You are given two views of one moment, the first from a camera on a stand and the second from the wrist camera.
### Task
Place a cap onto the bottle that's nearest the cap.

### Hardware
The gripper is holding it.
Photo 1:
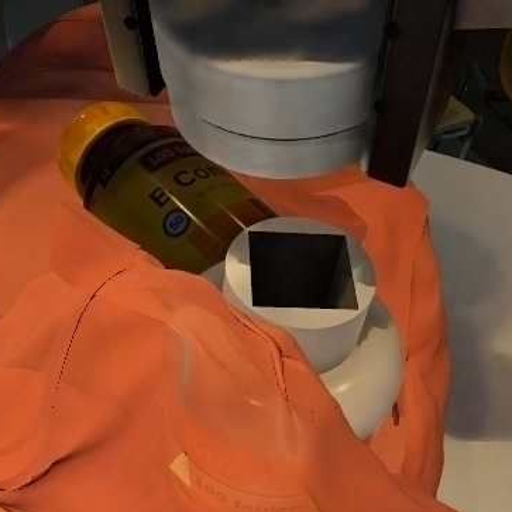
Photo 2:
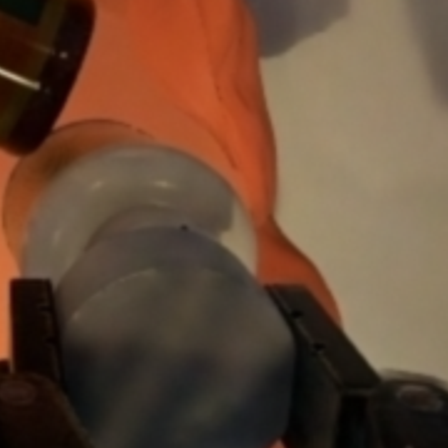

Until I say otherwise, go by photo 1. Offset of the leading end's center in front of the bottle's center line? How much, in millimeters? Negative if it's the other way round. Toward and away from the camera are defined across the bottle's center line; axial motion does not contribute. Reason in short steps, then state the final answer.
Photo 1: leading end at [285, 95], bottle at [301, 268]
Photo 2: leading end at [155, 328], bottle at [165, 291]
Let g be the gap along the axis, d the offset away from photo 1's camera, and s the offset to the right in photo 1
s ≈ -8.9 mm
In photo 1 it looks 27.5 mm out along the axis: 0.7 g + 0.71 d + 0.03 s = 27.5
In photo 2 it looks 3.7 mm out along the axis: 0.35 g - 0.85 d + 0.39 s = 3.7
Solving: g = 34.0 mm, d = 5.6 mm
Answer: -5.6
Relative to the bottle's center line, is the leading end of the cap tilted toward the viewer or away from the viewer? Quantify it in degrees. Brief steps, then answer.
Leading end at [285, 95]
10 mm back along its center line: [285, 42]
If it were straight, that would be at [293, 38]
The difference has a component of 4.3 px toward the viewer
At about 3.28 px/mm, that's 4.3 / 3.28 = 1.3 mm
Its back end leans asin(1.3 / 10) = 7° that way, so its leading end points away from the viewer
Answer: away, 7 degrees
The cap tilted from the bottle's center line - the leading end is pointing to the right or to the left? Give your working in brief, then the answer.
Leading end at [285, 95]
10 mm back along its center line: [285, 42]
If it were straight, that would be at [293, 38]
The difference has a component of 7.2 px to the left
At about 6.44 px/mm, that's 7.2 / 6.44 = 1.1 mm
Its back end leans asin(1.1 / 10) = 6° that way, so its leading end points to the right
Answer: right
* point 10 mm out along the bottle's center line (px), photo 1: [309, 232]
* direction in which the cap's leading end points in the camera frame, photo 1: [0.01, 0.52, 0.86]
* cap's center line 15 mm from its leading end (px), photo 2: [170, 371]
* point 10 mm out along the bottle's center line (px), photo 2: [177, 304]
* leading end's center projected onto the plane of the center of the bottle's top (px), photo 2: [117, 278]
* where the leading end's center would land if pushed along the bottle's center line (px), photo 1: [263, 241]
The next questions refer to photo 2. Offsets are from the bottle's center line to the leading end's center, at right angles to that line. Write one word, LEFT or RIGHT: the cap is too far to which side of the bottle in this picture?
LEFT
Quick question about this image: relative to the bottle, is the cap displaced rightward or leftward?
It's displaced leftward.
